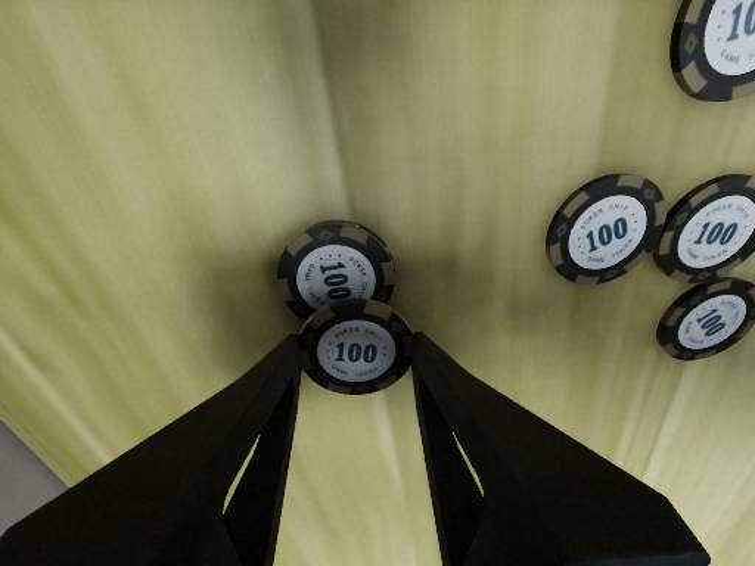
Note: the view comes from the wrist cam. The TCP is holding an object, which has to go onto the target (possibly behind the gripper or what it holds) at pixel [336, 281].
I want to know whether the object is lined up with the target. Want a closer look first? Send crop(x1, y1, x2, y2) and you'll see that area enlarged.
crop(210, 140, 500, 430)
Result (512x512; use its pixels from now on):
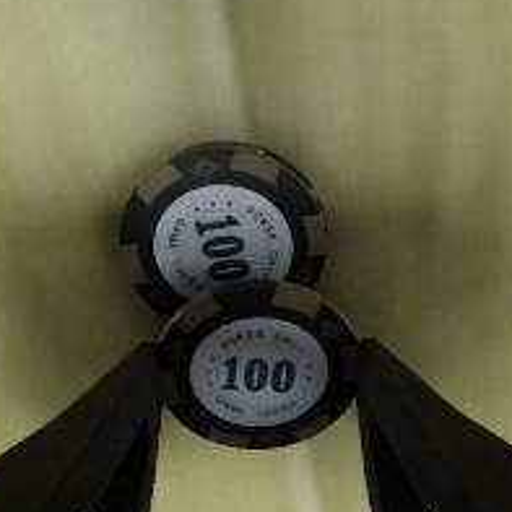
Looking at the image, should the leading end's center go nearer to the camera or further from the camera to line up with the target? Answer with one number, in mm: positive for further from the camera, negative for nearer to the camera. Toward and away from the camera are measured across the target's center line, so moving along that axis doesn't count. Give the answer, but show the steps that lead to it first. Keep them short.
Leading end at [259, 364], target at [223, 250]
Gap along the axis ≈ 8.3 mm
Pushed straight on, it lands at [259, 340]
Its miss has a component of 88.4 px further from the camera
Scale that way ≈ 4.19 px/mm
Offset = 88.4 / 4.19 = 21.1 mm
So: -21.1
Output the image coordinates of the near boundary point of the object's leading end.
[264, 277]
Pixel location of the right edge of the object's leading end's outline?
[359, 367]
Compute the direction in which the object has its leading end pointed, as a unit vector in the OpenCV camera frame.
[-0.06, -0.47, 0.88]
